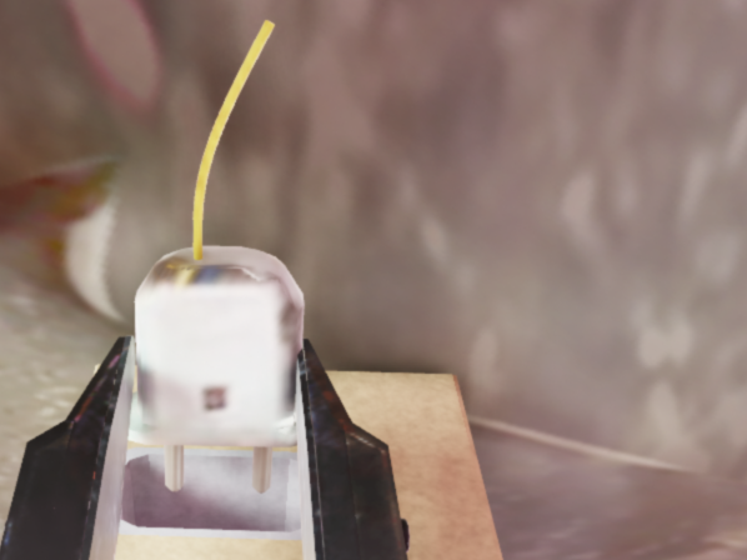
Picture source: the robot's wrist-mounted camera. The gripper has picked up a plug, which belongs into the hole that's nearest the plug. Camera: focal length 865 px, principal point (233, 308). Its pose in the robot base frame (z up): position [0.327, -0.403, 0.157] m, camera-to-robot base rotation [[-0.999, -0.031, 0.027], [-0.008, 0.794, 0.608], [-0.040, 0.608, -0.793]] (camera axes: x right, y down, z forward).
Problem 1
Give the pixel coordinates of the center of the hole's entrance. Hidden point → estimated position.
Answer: (216, 491)
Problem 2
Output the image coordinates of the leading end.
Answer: (218, 489)
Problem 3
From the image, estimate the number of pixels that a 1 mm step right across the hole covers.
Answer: 4.9
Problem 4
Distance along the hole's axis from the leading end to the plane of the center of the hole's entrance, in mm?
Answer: 1.2 mm
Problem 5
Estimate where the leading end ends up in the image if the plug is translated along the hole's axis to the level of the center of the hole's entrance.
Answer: (218, 493)
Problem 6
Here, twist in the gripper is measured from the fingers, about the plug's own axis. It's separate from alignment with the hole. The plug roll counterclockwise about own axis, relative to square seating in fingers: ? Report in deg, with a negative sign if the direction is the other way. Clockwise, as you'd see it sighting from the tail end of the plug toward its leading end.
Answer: 0
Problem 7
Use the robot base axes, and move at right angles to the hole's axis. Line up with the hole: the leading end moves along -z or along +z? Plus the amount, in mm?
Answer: 0.5 mm -z
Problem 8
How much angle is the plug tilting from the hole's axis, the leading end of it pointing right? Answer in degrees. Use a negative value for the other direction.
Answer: -1
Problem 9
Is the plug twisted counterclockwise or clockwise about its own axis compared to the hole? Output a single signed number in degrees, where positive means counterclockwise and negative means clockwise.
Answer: 1
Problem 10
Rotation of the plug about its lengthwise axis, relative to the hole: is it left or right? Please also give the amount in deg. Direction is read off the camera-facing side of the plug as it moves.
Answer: 1 deg right
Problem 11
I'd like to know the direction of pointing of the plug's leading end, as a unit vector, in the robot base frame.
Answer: [0.00, 0.99, 0.14]
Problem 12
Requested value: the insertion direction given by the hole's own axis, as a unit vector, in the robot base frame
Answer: [0.00, 1.00, 0.00]
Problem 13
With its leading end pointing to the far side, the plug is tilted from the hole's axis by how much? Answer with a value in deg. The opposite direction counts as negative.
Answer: -8
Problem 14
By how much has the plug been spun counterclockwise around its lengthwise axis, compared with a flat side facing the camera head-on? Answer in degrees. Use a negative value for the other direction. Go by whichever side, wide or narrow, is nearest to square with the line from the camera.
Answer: -1
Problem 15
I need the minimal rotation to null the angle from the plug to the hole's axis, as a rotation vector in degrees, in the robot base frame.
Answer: [-8, 0, 0]
